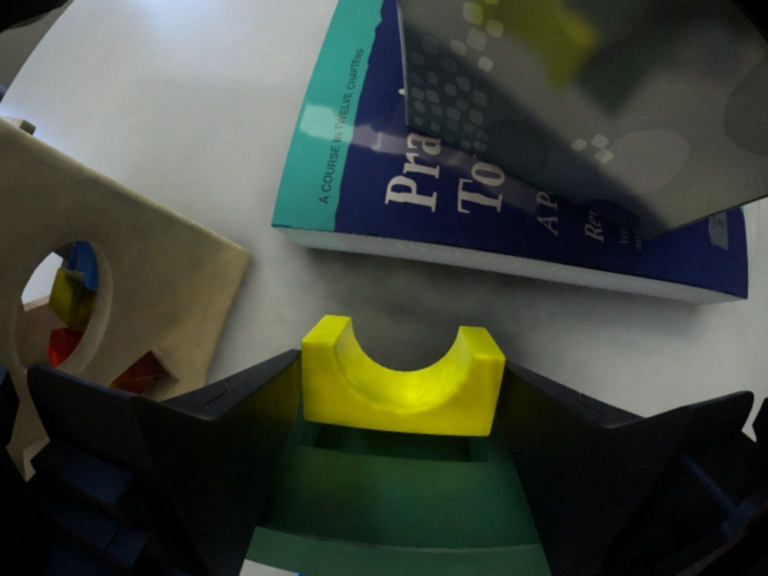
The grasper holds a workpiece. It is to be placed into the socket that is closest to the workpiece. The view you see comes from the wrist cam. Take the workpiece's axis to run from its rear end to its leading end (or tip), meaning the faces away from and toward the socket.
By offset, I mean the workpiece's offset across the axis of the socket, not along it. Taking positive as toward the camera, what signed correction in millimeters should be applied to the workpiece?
+2.8 mm

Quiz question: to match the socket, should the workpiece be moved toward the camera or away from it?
Toward it

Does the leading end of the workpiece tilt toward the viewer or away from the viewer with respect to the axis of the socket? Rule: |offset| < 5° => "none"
Toward
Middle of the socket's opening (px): (395, 426)
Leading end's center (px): (398, 409)
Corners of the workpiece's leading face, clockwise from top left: (324, 382), (475, 394), (489, 437), (302, 421)
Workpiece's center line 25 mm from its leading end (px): (403, 343)
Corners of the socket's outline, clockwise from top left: (321, 391), (475, 405), (488, 462), (297, 444)
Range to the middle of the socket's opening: 12.1 cm
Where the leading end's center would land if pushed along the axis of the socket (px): (396, 421)
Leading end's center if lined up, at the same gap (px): (397, 414)
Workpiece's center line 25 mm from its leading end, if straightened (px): (404, 347)
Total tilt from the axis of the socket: 7°
